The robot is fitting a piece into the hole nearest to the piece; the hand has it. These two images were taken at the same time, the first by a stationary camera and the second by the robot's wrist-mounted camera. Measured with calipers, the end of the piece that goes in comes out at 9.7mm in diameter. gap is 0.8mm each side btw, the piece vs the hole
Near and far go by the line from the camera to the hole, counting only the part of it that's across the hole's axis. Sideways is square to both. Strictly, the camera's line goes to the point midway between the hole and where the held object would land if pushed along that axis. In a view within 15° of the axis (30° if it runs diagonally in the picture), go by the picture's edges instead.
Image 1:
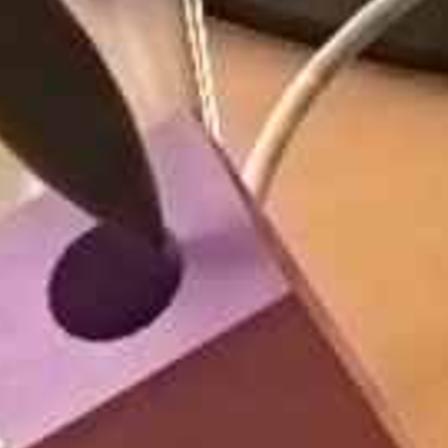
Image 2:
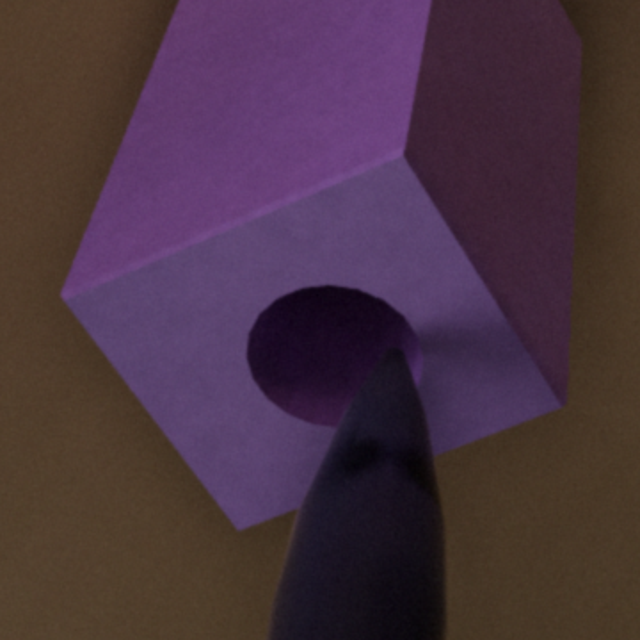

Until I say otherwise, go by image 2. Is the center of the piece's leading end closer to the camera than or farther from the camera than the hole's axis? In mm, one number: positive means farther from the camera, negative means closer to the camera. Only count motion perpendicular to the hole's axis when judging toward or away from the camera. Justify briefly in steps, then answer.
Image 2: leading end at (394, 356), hole at (334, 358)
Image 1: leading end at (157, 242), hole at (115, 278)
Let g be the gap along the axis, d the offset away from image 2's camera, and s the offset to the right in image 2
s ≈ 3.7 mm
In image 2 it looks -0.8 mm out along the axis: 0.61 g + 0.79 d - 0.02 s = -0.8
In image 1 it looks 0.3 mm out along the axis: 0.65 g - 0.54 d - 0.54 s = 0.3
Solving: g = 1.7 mm, d = -2.2 mm
Answer: -2.2

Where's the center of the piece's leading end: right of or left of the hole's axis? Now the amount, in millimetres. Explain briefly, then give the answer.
Leading end at (394, 356), hole at (334, 358)
Gap along the axis ≈ 1.7 mm
Pushed straight in, it lands at (396, 340)
Its miss has a component of 58.0 px right
Scale that way ≈ 15.53 px/mm
Offset = 58.0 / 15.53 = 3.7 mm
Answer: right, 3.7 mm

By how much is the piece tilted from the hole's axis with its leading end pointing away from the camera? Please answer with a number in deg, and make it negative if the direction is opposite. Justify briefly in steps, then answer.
If it were straight, the piece would be seen about 38° from end-on
It's seen about 40° from end-on
Its back end leans 40 - 38 = 2° farther from the camera, so its leading end points closer to the camera
Answer: -2

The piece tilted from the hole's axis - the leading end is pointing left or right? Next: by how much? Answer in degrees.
left, 1°

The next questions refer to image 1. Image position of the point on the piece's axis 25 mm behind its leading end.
(27, 67)

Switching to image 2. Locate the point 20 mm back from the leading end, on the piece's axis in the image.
(363, 586)

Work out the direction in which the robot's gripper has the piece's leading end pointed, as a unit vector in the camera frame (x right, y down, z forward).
[0.03, -0.56, 0.83]

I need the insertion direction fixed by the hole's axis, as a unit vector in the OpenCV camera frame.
[0.04, -0.52, 0.85]

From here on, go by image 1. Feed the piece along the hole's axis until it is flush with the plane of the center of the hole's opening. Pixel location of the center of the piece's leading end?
(166, 254)
